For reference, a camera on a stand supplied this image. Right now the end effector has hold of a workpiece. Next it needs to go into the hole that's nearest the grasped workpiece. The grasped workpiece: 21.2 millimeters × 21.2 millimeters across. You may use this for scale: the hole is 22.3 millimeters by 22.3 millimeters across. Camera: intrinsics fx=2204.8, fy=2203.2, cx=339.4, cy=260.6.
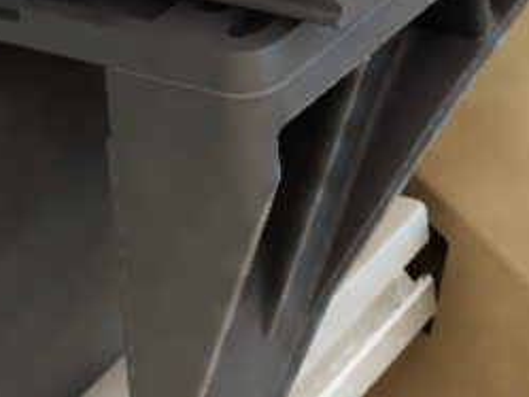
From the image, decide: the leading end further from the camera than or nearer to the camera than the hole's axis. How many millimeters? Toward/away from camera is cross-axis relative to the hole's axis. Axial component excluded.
nearer, 4 mm
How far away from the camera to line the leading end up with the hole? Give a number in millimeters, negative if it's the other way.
4
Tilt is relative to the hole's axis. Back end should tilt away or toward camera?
away
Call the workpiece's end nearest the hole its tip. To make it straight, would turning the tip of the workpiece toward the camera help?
Yes
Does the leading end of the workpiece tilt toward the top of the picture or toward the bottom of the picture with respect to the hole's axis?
up
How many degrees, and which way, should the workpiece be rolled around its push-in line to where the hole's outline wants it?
17° clockwise.
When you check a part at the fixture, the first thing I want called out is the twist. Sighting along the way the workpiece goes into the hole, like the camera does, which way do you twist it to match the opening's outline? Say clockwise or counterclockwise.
clockwise
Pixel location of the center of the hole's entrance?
[394, 246]
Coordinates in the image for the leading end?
[371, 244]
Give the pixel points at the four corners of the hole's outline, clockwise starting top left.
[359, 153], [449, 242], [429, 338], [344, 250]
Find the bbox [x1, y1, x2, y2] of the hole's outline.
[344, 153, 449, 338]
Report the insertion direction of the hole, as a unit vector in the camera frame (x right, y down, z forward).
[0.79, -0.39, 0.48]
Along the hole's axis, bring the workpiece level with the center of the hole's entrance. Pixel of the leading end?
[401, 229]
